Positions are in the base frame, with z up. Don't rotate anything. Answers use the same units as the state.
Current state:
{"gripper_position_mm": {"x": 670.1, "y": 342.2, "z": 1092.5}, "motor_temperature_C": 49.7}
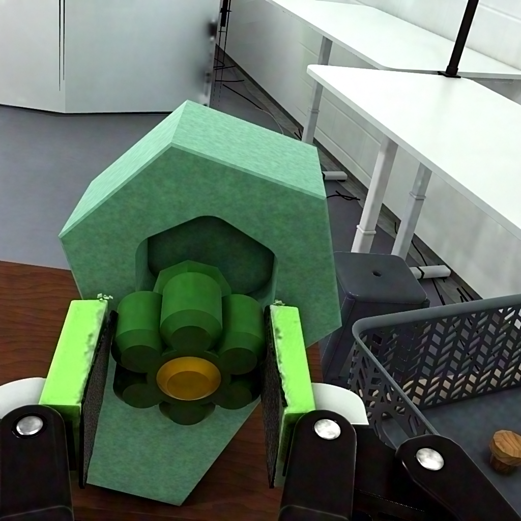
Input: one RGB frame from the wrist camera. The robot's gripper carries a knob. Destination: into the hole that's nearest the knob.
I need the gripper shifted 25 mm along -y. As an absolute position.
{"x": 670.1, "y": 317.2, "z": 1092.5}
